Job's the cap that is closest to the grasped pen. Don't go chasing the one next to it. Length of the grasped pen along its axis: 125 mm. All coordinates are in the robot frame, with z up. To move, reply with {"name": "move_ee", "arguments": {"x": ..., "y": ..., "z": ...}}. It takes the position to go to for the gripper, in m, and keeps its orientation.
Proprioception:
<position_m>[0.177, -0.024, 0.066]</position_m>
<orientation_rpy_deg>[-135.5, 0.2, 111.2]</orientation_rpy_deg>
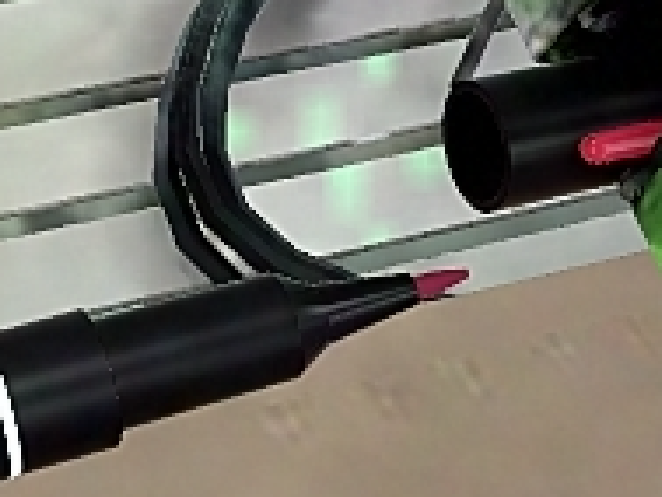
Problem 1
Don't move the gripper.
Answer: {"name": "move_ee", "arguments": {"x": 0.177, "y": -0.024, "z": 0.066}}
